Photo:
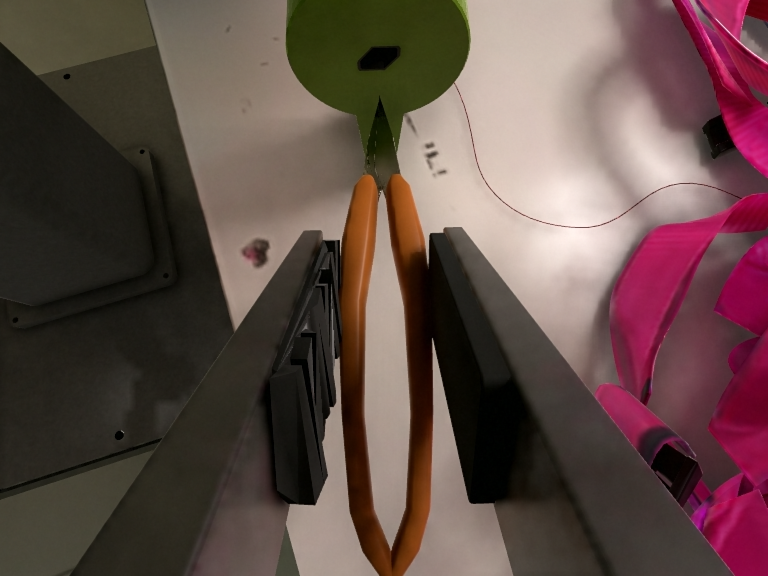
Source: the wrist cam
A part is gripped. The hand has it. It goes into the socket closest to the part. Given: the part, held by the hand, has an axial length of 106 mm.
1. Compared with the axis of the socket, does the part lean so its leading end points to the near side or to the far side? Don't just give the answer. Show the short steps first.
Leading end at (379, 98)
50 mm back along its center line: (384, 272)
If it were straight, that would be at (385, 281)
The difference has a component of 7.2 px to the near side
At about 1.25 px/mm, that's 7.2 / 1.25 = 5.8 mm
Its back end leans asin(5.8 / 50) = 7° that way, so its leading end points to the far side
Answer: far side
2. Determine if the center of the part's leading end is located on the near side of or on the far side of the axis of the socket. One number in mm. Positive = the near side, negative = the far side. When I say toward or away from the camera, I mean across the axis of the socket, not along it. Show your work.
Leading end at (379, 98), socket at (378, 58)
Gap along the axis ≈ 4.8 mm
Pushed straight in, it lands at (378, 82)
Its miss has a component of 24.1 px to the far side
Scale that way ≈ 2.97 px/mm
Offset = 24.1 / 2.97 = 8.1 mm
Answer: -8.1
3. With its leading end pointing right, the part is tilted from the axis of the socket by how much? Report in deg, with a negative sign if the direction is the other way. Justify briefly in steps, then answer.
Leading end at (379, 98)
50 mm back along its center line: (384, 272)
If it were straight, that would be at (385, 281)
The difference has a component of 0.7 px left
At about 4.44 px/mm, that's 0.7 / 4.44 = 0.2 mm
Its back end leans asin(0.2 / 50) = 0° that way
Answer: 0
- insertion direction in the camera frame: [-0.03, -0.97, 0.26]
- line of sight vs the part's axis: 44°
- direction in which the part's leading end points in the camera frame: [-0.03, -0.93, 0.37]
